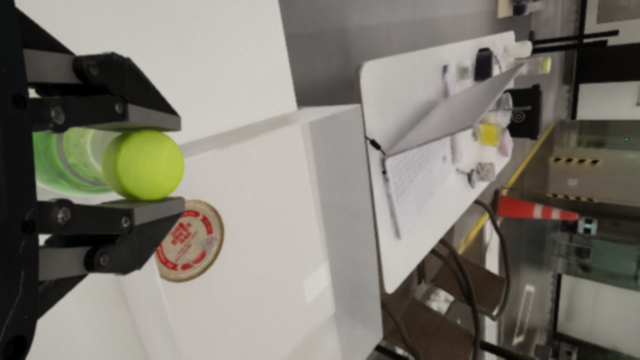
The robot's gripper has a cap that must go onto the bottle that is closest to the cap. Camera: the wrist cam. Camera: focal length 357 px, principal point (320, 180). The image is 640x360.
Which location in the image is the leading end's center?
(139, 165)
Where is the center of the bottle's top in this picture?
(130, 147)
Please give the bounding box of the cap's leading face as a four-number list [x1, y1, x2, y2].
[101, 130, 172, 200]
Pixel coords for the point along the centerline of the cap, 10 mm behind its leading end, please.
(150, 165)
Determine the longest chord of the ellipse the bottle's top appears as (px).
59
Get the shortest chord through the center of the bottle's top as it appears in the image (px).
56
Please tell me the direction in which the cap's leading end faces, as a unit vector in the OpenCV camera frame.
[-0.79, -0.01, 0.62]
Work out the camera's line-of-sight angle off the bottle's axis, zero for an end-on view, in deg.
22.2
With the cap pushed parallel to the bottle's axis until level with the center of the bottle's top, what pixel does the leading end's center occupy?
(127, 163)
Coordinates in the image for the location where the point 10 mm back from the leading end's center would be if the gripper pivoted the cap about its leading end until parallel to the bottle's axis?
(149, 167)
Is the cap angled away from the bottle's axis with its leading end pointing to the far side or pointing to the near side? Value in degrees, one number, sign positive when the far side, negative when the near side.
-1.1
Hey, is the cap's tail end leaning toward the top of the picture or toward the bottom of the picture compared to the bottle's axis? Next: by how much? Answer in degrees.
5.8 degrees up
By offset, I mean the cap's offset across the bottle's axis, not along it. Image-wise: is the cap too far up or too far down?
Too far down
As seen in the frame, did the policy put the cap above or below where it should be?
Below
